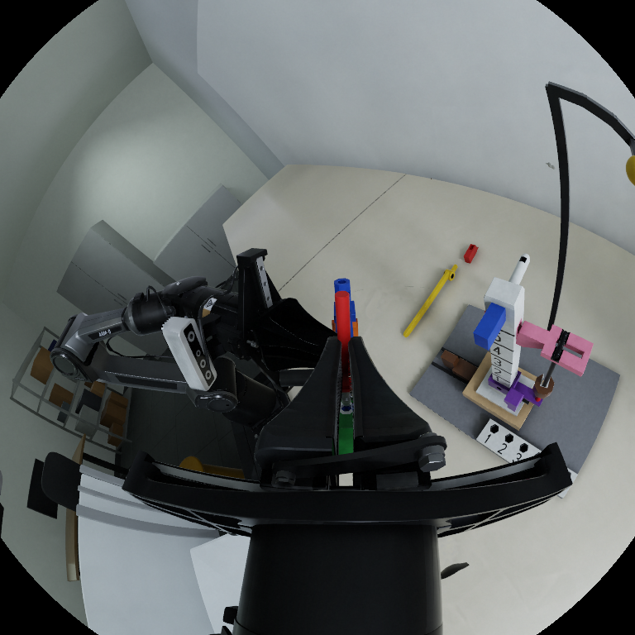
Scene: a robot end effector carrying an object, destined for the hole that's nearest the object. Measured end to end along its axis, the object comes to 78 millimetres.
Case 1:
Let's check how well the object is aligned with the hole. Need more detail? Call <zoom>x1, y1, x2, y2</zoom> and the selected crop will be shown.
<zoom>290, 360, 390, 460</zoom>
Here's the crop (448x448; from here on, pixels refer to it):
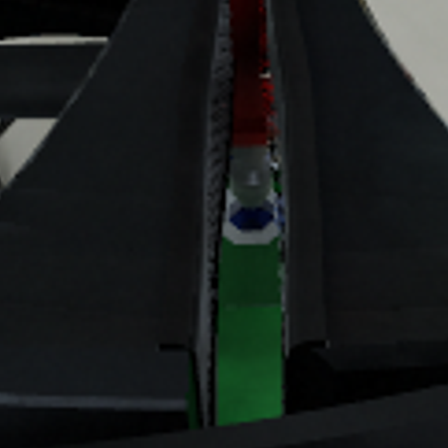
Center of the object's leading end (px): [251, 200]
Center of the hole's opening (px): [251, 213]
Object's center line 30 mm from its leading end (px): [247, 53]
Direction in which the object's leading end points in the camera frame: [0.09, 0.82, 0.56]
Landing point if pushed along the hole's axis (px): [253, 222]
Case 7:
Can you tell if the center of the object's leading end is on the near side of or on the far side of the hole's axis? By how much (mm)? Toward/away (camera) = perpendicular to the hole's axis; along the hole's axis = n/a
Near side, 2 mm
